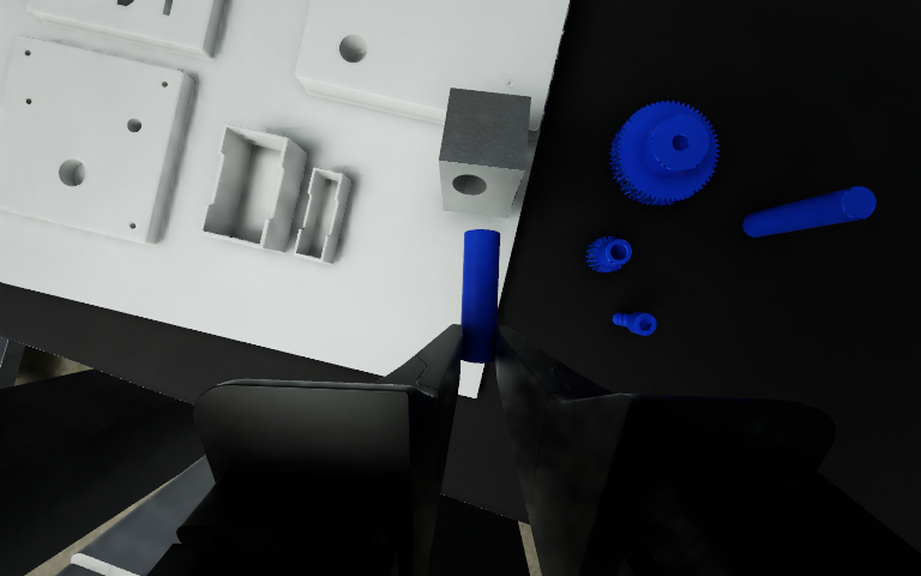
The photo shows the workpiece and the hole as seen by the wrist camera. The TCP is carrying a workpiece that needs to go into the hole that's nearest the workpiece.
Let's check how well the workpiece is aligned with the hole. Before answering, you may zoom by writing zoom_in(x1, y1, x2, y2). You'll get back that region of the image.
zoom_in(300, 0, 720, 420)
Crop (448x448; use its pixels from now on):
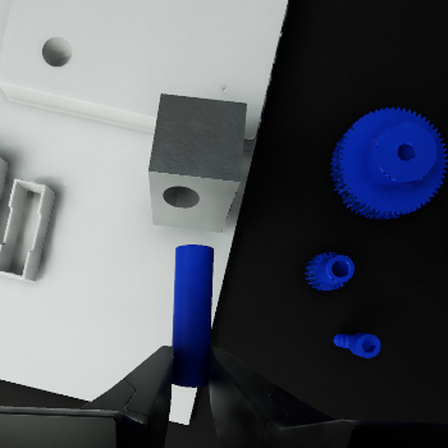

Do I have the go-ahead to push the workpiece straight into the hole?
No. Tilt the workpiece's tail end 5° left and 13° to the near side, pivoting on its leading end. Shift the workpiece 8 mm left and 21 mm to the far side. Then slide it straight in.

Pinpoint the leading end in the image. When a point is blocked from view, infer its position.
[194, 247]

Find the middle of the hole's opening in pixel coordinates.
[181, 197]

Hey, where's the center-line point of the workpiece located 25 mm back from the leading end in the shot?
[192, 315]

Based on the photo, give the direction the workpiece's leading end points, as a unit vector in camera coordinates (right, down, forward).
[0.04, -1.00, 0.01]

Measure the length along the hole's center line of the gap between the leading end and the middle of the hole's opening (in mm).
33

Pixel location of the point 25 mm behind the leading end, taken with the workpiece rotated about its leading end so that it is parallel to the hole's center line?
[187, 313]

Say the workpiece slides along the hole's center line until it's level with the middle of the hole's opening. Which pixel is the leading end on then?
[203, 169]
